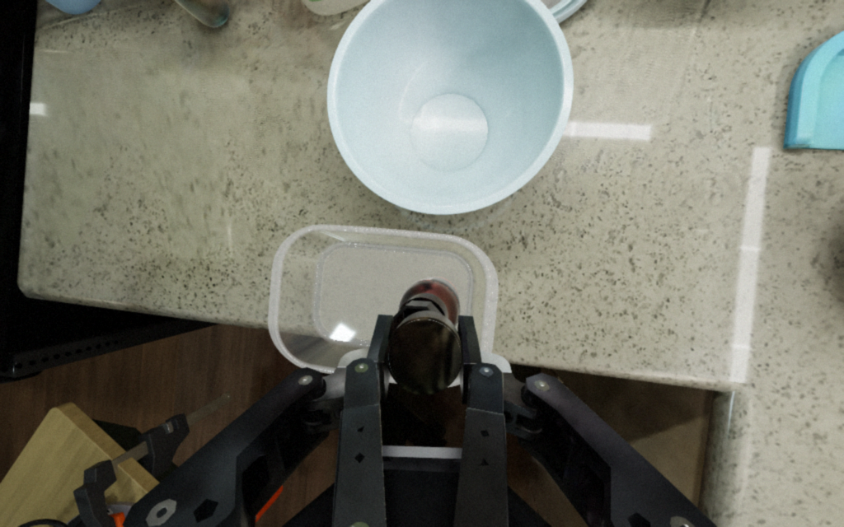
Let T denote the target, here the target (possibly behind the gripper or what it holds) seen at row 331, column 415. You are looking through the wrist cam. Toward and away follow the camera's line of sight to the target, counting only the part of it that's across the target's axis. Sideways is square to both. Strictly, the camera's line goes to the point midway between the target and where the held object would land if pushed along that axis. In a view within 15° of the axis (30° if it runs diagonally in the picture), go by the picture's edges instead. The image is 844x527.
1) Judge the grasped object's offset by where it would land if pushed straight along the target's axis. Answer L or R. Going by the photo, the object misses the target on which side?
R
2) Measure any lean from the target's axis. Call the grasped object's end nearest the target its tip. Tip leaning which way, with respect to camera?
Away from the camera.
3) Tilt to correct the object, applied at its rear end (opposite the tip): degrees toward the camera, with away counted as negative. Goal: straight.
-4°
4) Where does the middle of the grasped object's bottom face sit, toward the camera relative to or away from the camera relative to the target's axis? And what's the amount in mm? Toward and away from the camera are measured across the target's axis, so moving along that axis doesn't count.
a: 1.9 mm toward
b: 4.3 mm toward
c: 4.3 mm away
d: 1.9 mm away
d
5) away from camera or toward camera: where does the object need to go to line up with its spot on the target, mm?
toward camera, 1.9 mm
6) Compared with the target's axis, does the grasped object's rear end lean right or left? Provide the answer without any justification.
right
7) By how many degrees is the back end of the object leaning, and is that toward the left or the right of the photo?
3°, toward the right.
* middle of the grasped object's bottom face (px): x=426, y=344
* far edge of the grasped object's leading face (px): x=410, y=374
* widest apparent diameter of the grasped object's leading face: 68 px
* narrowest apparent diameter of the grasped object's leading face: 66 px
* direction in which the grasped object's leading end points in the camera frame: [0.04, 0.03, 1.00]
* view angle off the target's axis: 15 degrees
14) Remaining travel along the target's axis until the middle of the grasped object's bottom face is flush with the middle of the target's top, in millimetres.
Hard to tell when looking along the axis: about 0 to 11 mm. A look from the side would settle it.
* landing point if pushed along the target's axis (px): x=427, y=342
